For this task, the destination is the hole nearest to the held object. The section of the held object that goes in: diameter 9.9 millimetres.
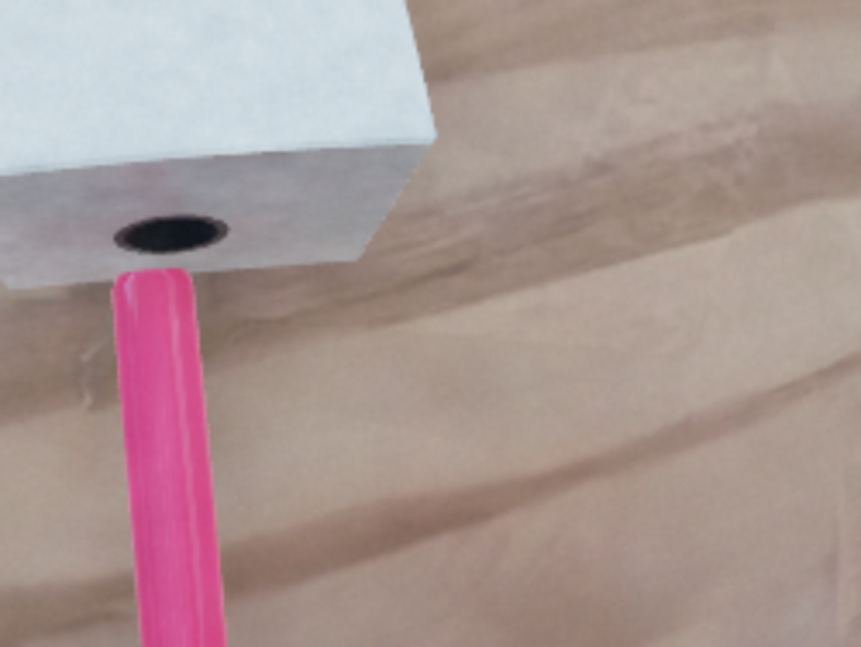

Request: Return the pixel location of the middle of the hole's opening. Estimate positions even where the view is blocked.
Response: [171, 235]
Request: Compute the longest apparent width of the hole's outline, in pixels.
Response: 95
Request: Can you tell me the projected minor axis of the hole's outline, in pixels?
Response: 31
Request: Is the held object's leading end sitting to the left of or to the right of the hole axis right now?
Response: left
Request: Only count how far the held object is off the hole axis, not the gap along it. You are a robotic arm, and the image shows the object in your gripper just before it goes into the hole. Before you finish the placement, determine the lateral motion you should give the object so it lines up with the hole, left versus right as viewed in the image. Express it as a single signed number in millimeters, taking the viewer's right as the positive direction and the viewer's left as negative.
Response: +3 mm
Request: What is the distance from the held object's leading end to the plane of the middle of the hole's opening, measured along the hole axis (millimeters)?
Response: 7
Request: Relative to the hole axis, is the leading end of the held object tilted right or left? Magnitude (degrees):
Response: 0.1° left
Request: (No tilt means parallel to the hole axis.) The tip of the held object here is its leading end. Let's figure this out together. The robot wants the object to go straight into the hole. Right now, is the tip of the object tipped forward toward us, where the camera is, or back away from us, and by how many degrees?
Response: Forward toward us, 10.7 degrees.
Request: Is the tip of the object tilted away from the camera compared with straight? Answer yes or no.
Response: no
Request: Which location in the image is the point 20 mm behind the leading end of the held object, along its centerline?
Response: [166, 443]
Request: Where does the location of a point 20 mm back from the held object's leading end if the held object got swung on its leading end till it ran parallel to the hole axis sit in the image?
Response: [165, 443]
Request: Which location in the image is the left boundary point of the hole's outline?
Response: [123, 240]
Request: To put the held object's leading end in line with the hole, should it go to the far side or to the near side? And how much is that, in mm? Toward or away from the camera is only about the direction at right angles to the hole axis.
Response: 6 mm to the far side
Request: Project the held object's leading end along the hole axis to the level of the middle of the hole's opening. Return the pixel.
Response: [146, 220]
